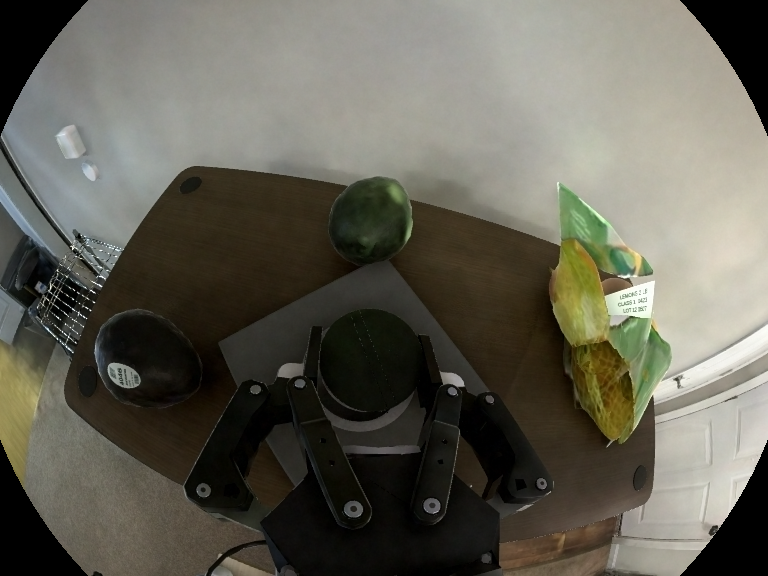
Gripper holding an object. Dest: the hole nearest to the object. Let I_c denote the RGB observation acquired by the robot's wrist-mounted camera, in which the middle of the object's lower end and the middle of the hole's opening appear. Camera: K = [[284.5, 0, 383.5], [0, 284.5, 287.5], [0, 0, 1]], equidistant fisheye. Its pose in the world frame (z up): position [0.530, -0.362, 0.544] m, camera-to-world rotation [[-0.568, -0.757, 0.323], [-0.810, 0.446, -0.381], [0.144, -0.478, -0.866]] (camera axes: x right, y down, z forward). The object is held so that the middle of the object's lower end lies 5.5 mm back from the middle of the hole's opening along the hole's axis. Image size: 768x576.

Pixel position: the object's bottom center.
(367, 365)
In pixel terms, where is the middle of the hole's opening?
(359, 373)
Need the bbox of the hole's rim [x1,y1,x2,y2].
[310, 328, 406, 421]
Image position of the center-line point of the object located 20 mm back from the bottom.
(372, 359)
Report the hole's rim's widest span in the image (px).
96 px
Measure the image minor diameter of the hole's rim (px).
92 px
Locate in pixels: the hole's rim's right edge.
(406, 375)
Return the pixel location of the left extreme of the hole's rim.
(311, 370)
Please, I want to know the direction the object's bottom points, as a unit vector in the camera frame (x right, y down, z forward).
[-0.19, 0.42, 0.89]
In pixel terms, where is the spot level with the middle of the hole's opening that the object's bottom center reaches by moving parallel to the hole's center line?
(366, 367)
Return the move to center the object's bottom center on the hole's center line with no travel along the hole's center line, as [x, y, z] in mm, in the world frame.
[-1.2, 5.8, 0.0]
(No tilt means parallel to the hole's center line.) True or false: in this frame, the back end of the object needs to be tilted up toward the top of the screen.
True
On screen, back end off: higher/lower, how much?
Lower, 4°
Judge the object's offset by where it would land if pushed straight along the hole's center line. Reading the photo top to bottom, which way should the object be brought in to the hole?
Toward the bottom
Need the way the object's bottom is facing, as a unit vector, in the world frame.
[0.08, 0.00, -1.00]
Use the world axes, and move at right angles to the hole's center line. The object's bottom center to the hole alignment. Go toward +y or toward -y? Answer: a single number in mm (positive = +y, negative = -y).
5.8
